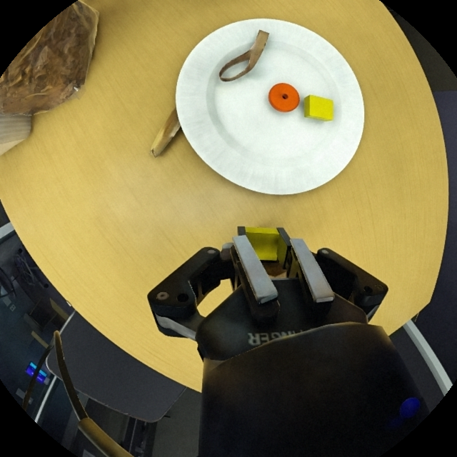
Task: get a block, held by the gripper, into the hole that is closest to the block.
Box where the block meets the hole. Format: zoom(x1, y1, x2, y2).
zoom(220, 200, 320, 300)
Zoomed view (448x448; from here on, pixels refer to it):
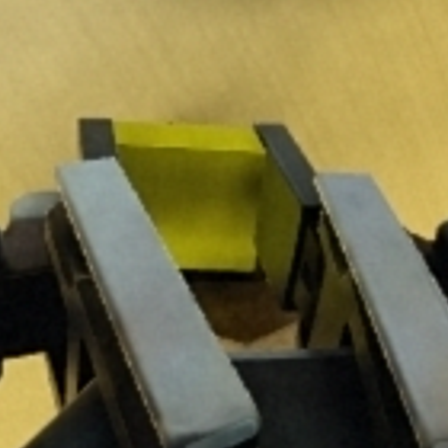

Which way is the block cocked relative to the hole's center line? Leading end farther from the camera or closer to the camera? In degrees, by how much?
0.8° closer

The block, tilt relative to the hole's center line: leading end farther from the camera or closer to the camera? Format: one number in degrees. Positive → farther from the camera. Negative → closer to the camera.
-0.8

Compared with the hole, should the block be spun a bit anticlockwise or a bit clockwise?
anticlockwise

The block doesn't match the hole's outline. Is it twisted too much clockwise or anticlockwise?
clockwise

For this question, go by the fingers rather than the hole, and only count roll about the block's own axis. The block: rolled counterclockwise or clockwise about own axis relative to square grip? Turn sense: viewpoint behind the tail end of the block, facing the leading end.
Clockwise

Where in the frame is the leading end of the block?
(175, 253)

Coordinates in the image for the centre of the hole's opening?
(219, 263)

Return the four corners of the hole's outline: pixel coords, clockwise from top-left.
(138, 247), (285, 245), (302, 280), (145, 283)

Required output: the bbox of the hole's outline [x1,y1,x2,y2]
[138, 245, 302, 283]

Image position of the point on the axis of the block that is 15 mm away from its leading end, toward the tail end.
(182, 190)

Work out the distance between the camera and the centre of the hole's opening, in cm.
18.1 cm

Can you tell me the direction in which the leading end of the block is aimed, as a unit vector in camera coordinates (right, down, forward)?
[-0.02, 0.92, 0.39]

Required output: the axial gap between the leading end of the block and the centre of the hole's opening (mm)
2.4

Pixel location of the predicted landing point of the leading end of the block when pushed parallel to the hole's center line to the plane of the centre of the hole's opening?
(174, 263)

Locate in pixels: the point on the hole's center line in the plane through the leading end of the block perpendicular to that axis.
(220, 254)

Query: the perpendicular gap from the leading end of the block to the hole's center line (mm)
9.5
